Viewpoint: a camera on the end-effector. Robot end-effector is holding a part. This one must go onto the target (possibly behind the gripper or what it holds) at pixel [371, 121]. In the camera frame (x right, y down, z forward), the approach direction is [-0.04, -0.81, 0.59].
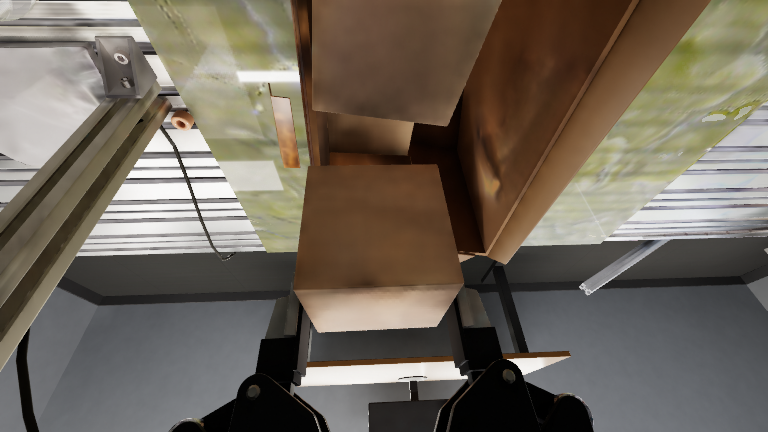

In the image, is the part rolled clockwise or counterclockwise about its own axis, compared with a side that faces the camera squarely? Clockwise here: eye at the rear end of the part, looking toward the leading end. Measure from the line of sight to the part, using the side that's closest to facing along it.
clockwise
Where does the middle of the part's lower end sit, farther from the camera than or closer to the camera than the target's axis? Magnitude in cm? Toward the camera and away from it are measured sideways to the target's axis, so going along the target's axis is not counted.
farther, 0.02 cm
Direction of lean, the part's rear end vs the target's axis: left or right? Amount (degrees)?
right, 1 degree
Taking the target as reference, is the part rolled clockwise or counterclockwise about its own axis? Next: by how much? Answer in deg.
counterclockwise, 3 degrees
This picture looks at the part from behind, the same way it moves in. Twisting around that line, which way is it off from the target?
Counterclockwise.
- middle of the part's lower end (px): [373, 202]
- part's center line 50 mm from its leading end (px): [377, 296]
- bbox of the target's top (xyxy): [323, 77, 422, 155]
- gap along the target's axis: 6.59 cm
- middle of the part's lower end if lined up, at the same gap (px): [373, 201]
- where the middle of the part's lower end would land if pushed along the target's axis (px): [371, 121]
